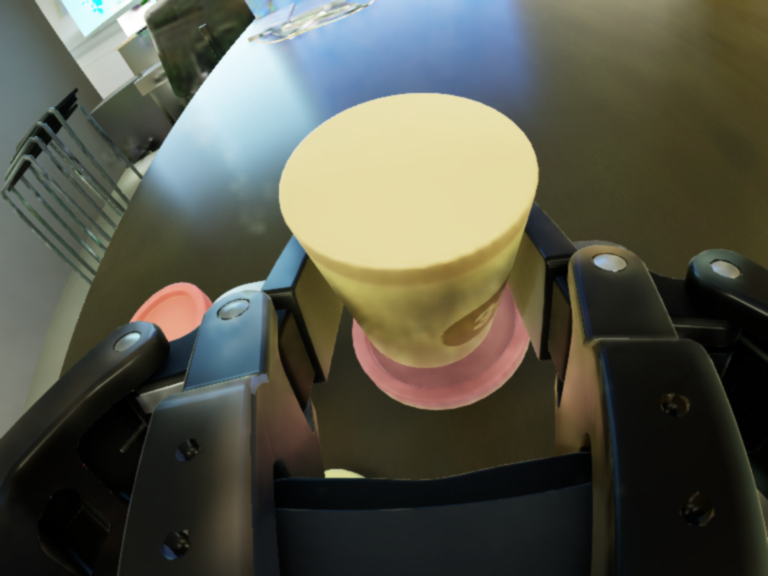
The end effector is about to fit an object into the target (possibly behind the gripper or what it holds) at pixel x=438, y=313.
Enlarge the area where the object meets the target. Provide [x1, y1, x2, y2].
[250, 50, 660, 460]
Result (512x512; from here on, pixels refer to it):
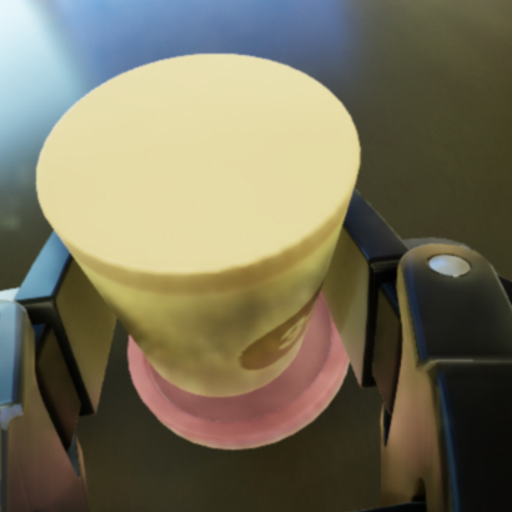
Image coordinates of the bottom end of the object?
(221, 318)
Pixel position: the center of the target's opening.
(234, 328)
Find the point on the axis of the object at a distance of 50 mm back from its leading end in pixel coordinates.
(194, 147)
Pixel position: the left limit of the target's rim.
(144, 364)
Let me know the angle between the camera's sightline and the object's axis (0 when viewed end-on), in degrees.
29°
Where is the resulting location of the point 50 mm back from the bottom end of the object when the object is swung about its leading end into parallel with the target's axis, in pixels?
(146, 141)
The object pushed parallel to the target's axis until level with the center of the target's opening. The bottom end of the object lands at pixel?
(227, 332)
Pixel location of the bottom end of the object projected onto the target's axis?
(229, 315)
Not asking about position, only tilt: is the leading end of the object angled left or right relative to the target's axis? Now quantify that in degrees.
left, 7°
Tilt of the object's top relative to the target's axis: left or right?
right
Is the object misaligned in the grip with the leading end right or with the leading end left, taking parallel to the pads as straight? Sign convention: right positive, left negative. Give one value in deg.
0
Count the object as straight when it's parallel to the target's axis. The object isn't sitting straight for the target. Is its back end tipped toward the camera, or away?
Toward
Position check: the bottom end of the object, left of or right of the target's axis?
left
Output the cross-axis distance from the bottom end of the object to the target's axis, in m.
0.0020 m
